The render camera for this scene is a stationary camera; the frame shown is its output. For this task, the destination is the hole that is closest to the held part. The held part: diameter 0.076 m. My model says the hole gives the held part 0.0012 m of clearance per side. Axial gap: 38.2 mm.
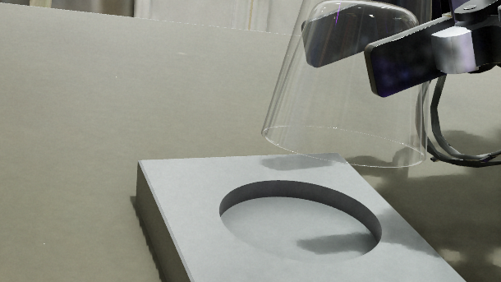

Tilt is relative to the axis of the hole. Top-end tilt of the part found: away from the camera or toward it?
The top end is tilted 11° away from the camera.
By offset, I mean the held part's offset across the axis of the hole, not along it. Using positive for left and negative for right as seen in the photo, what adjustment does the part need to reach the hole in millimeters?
+13.5 mm
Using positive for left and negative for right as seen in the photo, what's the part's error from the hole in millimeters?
-13.5 mm
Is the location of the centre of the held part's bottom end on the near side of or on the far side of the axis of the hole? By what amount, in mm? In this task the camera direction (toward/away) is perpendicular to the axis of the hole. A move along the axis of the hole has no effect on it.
6.5 mm to the far side
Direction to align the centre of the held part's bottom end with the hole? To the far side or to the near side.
near side
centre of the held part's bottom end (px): [342, 144]
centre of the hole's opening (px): [299, 217]
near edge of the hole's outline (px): [290, 259]
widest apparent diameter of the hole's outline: 165 px
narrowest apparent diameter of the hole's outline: 78 px
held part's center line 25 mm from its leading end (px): [351, 91]
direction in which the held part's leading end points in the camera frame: [-0.11, 0.95, 0.28]
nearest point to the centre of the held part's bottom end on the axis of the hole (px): [311, 145]
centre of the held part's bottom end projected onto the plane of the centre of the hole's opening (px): [328, 216]
